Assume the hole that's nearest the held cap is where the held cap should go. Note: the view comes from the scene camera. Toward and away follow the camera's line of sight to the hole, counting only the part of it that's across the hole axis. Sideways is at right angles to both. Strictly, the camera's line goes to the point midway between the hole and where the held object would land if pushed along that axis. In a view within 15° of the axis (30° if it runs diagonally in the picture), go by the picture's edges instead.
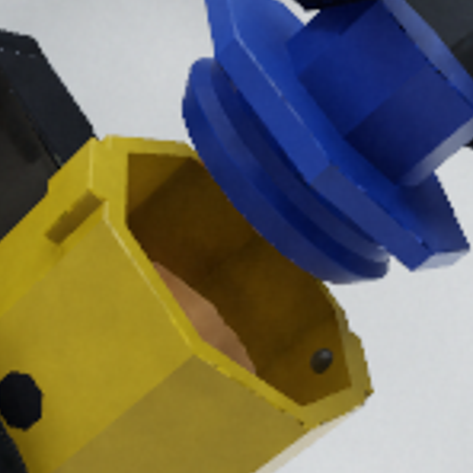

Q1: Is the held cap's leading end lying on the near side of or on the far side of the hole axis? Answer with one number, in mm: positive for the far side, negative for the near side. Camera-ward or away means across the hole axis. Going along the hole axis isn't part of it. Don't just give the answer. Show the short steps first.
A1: Leading end at [271, 187], hole at [242, 272]
Gap along the axis ≈ 6.9 mm
Pushed straight in, it lands at [236, 217]
Its miss has a component of 31.7 px to the far side
Scale that way ≈ 2.81 px/mm
Offset = 31.7 / 2.81 = 11.3 mm
Answer: 11.3
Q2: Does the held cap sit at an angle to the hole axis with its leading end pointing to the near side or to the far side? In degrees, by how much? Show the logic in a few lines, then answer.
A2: If it were straight, the held cap would be seen about 71° from end-on
It's seen about 73° from end-on
Its back end leans 73 - 71 = 2° to the far side, so its leading end points to the near side
Answer: Near side, 2 deg
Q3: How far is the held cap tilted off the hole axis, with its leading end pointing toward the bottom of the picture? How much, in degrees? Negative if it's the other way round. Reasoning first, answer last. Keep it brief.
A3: Leading end at [271, 187]
20 mm back along its center line: [379, 90]
If it were straight, that would be at [379, 91]
The difference has a component of 0.5 px toward the top of the picture
At about 7.6 px/mm, that's 0.5 / 7.6 = 0.1 mm
Its back end leans asin(0.1 / 20) = 0° that way
Answer: 0
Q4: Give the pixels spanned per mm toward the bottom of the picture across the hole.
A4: 7.6
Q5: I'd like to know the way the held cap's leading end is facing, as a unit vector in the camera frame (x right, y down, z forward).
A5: [-0.72, 0.60, 0.36]
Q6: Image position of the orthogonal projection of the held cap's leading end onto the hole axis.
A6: [279, 241]
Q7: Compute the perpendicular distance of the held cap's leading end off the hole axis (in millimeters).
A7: 12.9 mm
